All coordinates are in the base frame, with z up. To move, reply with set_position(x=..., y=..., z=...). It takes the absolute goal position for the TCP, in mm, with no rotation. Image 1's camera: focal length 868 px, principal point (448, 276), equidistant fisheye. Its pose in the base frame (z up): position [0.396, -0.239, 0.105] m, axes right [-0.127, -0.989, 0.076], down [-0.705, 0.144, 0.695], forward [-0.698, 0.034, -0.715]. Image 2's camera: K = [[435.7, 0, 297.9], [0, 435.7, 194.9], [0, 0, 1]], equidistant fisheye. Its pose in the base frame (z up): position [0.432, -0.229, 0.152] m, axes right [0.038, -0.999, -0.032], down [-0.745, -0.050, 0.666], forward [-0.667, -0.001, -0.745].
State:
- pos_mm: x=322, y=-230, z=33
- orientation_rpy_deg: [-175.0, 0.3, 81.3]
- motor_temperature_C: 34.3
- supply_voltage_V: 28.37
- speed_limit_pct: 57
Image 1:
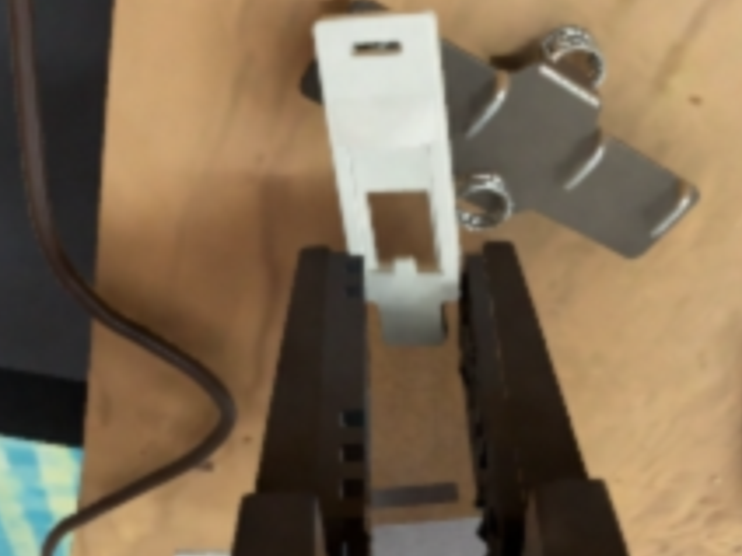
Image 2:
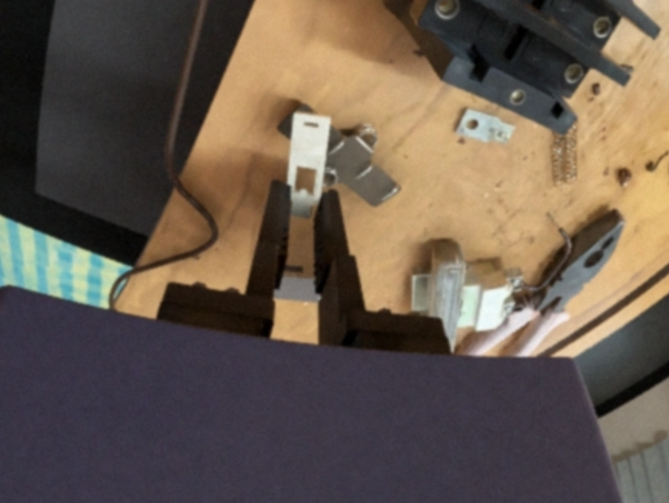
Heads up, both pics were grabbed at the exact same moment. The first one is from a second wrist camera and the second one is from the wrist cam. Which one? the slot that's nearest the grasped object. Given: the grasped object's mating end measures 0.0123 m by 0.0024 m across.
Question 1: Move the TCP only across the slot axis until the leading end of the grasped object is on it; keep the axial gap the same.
set_position(x=322, y=-227, z=42)
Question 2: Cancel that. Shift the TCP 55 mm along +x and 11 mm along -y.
set_position(x=377, y=-241, z=33)
